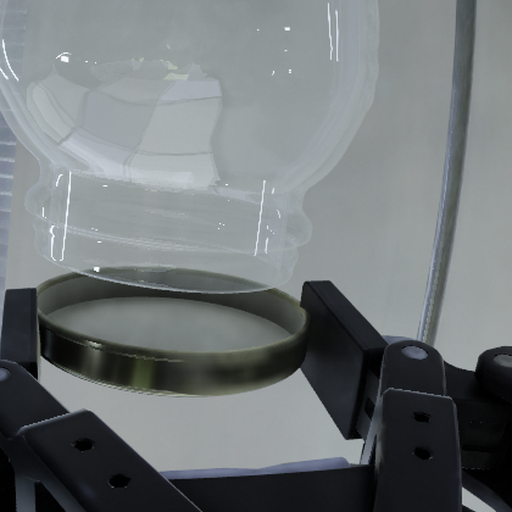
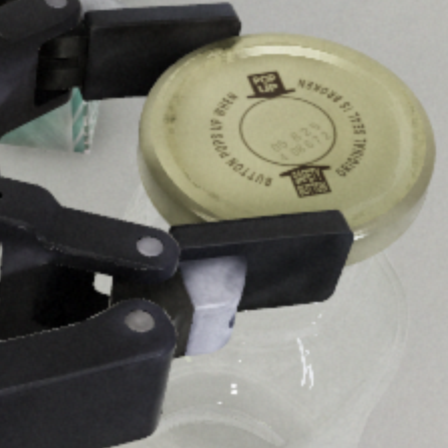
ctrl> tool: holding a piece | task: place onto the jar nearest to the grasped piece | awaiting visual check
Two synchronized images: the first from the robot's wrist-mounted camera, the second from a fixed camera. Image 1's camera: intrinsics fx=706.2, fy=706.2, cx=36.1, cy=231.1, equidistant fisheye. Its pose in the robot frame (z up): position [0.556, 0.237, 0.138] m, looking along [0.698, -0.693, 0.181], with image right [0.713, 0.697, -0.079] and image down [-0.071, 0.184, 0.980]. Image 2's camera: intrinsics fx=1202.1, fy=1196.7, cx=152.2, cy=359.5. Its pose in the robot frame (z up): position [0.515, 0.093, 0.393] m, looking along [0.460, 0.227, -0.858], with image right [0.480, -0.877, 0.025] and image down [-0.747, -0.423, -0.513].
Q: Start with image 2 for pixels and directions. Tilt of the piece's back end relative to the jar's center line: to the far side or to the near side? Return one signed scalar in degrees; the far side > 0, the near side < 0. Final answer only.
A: +3
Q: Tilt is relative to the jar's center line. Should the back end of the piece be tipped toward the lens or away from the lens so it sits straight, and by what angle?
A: Toward the lens, 3°
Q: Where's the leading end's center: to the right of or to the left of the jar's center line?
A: right
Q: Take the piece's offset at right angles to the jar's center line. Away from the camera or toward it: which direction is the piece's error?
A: Away from the camera.
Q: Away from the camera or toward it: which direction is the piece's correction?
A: Toward the camera.
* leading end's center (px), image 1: [171, 301]
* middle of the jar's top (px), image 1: [163, 259]
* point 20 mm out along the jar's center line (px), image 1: [152, 344]
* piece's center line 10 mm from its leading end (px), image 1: [167, 340]
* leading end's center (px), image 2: [282, 160]
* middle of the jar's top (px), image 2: [257, 210]
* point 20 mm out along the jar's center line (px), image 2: [266, 154]
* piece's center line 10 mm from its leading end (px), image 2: [288, 129]
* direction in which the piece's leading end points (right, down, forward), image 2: [-0.03, 0.56, 0.83]
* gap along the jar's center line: 11.2 mm
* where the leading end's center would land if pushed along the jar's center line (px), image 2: [277, 191]
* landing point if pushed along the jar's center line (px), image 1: [176, 254]
